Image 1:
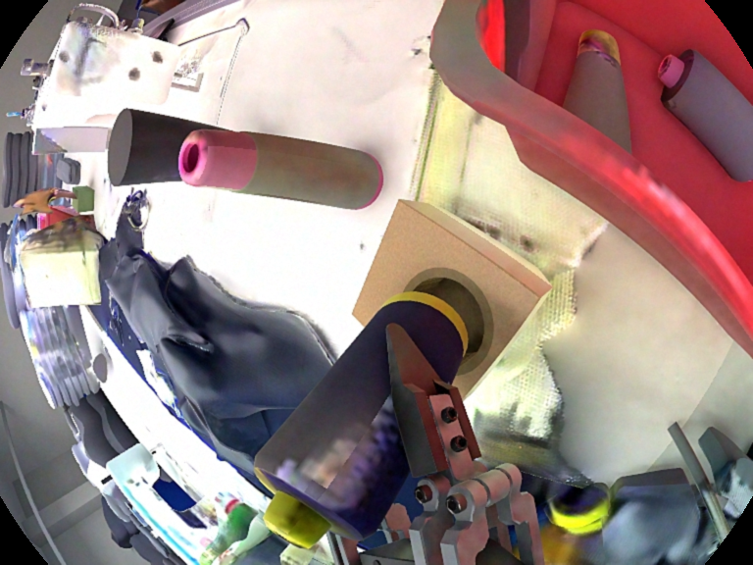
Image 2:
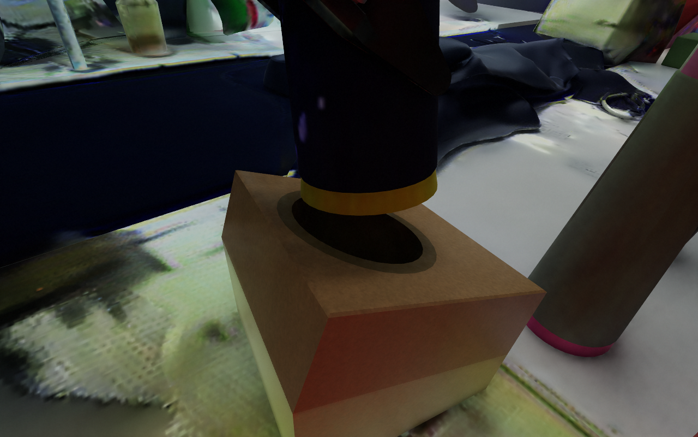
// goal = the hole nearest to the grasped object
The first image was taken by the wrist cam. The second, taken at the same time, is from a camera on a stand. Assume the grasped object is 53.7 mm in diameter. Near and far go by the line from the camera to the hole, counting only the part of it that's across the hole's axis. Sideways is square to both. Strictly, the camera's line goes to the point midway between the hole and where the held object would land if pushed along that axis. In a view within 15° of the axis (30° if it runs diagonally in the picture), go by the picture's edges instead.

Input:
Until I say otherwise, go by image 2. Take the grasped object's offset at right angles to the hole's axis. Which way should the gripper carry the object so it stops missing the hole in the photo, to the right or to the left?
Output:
It should carry it to the right.

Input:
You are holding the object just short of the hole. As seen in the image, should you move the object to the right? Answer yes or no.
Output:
Yes

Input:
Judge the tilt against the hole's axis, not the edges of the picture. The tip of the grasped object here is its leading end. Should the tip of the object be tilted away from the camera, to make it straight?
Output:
No

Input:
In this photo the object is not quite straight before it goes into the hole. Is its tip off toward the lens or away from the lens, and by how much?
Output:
Away from the lens, 8°

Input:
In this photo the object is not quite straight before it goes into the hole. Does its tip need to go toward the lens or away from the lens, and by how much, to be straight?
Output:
Toward the lens, 8°

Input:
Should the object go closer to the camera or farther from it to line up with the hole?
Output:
Closer

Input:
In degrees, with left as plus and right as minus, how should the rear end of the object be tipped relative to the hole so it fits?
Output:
-21°

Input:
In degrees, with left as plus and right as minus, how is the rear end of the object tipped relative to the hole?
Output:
+21°

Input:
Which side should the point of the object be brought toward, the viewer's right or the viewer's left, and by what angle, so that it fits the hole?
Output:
The viewer's left, 21°
